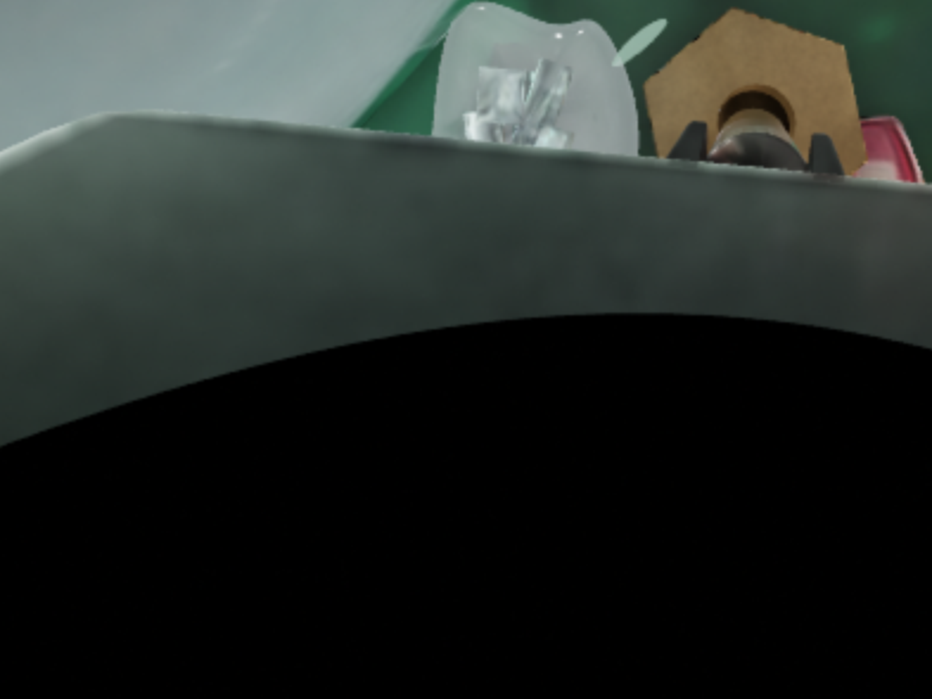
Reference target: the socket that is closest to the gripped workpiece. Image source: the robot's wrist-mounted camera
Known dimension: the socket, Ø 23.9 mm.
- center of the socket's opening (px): (756, 123)
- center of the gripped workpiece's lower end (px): (753, 142)
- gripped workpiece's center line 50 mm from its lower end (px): (754, 160)
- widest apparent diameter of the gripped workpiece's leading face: 69 px
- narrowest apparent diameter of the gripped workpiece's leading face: 68 px
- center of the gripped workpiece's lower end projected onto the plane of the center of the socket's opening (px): (750, 145)
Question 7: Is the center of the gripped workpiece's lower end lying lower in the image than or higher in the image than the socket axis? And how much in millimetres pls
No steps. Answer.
lower, 6.9 mm
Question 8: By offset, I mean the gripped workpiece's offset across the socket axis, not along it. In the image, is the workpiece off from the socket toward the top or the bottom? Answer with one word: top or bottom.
bottom
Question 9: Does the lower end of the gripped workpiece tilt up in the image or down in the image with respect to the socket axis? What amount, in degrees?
up, 8.1 degrees
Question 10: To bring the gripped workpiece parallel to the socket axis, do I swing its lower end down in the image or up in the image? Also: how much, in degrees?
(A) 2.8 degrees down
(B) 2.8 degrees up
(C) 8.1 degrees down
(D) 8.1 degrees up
C
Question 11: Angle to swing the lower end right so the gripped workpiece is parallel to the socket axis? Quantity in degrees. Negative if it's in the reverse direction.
-3.7
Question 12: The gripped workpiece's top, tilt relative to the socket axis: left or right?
left
